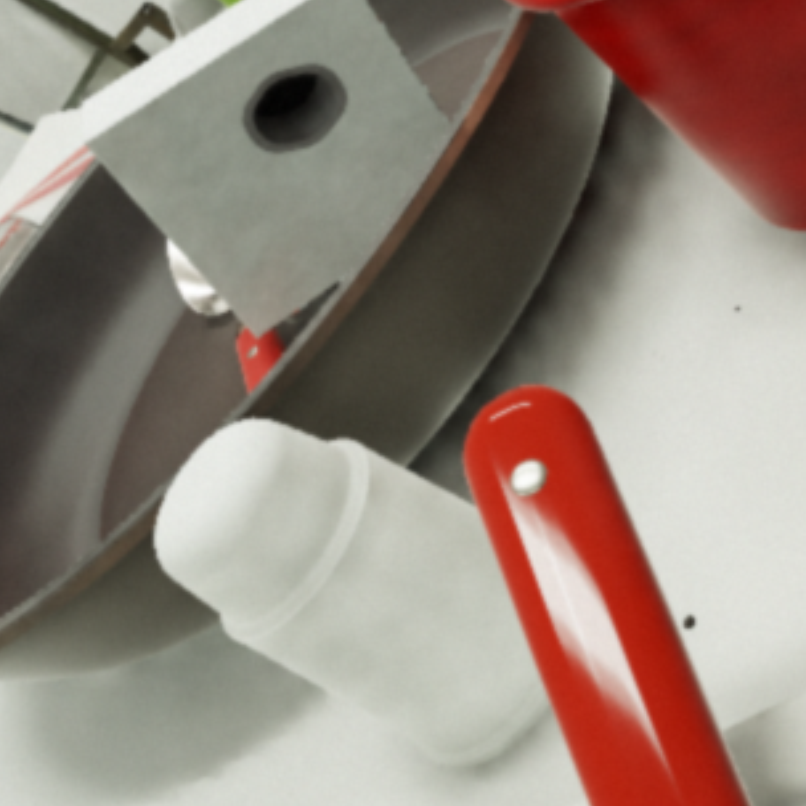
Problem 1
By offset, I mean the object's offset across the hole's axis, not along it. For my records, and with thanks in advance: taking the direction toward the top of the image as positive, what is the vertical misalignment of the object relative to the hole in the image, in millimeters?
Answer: +2.6 mm
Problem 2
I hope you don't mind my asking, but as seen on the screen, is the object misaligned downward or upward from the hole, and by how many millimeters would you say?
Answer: Upward, 2.6 mm
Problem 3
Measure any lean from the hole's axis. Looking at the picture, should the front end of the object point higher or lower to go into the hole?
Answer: lower
